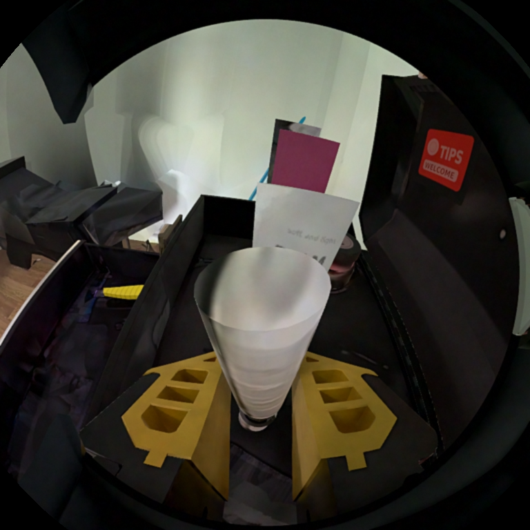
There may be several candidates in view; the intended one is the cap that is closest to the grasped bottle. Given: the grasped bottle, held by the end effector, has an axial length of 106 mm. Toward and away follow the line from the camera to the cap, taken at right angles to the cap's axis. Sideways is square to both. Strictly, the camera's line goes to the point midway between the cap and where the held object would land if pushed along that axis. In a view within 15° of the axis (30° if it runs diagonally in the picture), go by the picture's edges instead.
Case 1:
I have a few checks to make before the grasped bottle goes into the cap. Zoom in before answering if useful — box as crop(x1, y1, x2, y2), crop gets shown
crop(230, 360, 330, 460)
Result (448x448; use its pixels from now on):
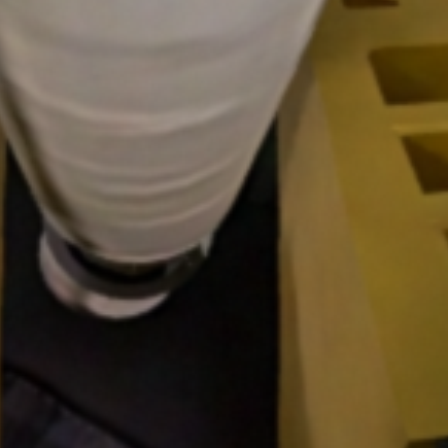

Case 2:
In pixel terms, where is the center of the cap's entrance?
(128, 222)

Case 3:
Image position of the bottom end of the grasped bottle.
(131, 217)

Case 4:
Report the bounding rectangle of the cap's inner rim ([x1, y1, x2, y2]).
[60, 161, 195, 284]

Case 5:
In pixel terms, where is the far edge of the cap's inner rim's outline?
(158, 169)

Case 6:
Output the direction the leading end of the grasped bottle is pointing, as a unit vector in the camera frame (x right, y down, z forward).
[-0.03, 0.78, 0.62]

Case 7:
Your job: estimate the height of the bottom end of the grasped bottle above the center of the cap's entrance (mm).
3.6 mm

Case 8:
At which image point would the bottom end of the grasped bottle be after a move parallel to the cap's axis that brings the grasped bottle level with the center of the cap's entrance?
(128, 223)

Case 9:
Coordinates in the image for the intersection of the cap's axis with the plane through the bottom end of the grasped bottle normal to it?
(131, 216)

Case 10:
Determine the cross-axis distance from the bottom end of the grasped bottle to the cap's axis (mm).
0.2 mm
